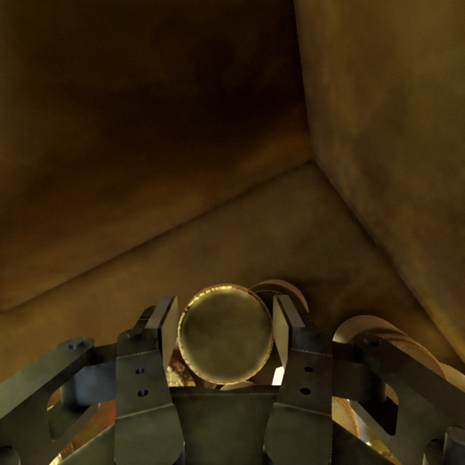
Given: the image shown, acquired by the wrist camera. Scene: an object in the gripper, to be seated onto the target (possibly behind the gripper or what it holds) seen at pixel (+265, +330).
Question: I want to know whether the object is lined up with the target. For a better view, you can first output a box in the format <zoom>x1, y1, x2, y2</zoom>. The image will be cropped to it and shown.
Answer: <zoom>120, 180, 390, 450</zoom>
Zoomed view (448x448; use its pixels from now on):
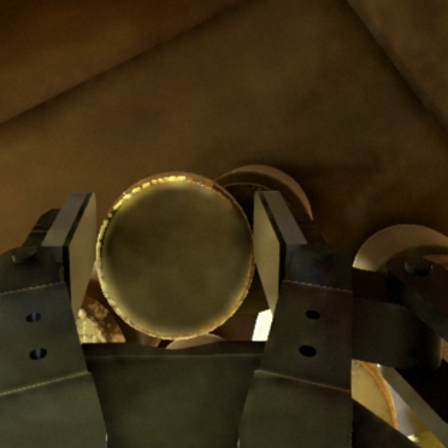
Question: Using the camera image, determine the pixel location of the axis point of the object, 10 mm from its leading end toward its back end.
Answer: [175, 255]
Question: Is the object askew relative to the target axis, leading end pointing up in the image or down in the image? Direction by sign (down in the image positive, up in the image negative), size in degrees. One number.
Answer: 3.4
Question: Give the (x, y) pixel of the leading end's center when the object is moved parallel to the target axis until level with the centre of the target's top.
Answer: [185, 241]
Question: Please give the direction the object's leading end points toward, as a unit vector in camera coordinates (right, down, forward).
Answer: [-0.01, 0.16, 0.99]
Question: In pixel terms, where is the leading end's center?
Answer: [175, 250]
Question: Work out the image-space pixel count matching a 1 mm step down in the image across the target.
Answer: 3.0
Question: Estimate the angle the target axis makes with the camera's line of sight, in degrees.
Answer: 13.8
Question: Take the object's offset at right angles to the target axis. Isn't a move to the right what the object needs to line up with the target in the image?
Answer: Yes
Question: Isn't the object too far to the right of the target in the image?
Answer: No
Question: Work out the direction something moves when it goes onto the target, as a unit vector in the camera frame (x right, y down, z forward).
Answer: [0.22, 0.09, 0.97]
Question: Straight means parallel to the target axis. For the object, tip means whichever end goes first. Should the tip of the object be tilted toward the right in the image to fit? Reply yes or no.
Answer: yes
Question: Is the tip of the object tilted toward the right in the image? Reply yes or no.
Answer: no
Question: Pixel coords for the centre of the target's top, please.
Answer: [241, 249]
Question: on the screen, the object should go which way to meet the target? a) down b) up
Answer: a
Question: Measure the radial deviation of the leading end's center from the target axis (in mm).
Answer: 20.0
